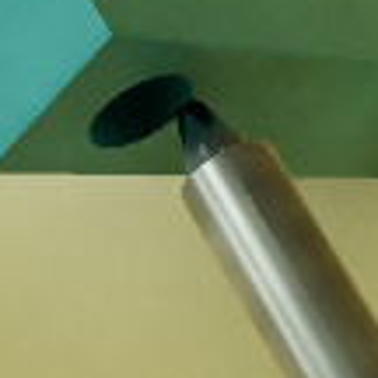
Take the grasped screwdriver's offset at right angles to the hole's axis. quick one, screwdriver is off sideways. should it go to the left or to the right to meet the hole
to the left
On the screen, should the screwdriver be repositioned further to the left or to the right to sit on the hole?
It should be repositioned further to the left.
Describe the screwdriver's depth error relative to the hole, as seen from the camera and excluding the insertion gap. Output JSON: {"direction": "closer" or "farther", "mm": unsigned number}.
{"direction": "farther", "mm": 2.1}
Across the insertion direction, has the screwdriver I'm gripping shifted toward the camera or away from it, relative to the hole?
It has shifted away from the camera.
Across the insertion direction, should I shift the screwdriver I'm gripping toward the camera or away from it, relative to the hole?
I should shift it toward the camera.
